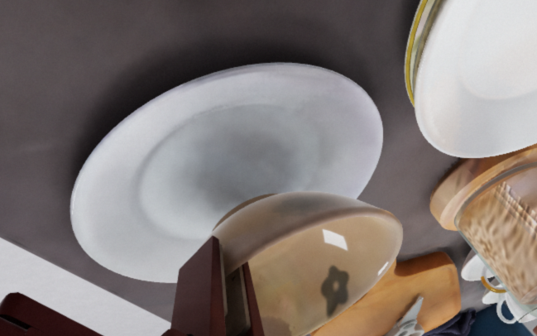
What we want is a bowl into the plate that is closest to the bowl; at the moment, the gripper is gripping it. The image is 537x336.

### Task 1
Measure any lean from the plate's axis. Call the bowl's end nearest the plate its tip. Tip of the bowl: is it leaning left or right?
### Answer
Left.
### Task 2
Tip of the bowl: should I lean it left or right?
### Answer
Right.
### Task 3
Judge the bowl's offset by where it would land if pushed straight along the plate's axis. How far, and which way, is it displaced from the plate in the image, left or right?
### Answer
2.8 mm right
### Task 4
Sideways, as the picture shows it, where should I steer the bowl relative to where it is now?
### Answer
Further left
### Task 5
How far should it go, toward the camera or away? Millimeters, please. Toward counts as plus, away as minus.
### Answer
+24.3 mm
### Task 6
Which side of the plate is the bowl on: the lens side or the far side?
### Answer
the far side
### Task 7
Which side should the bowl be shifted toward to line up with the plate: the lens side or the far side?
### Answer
the lens side
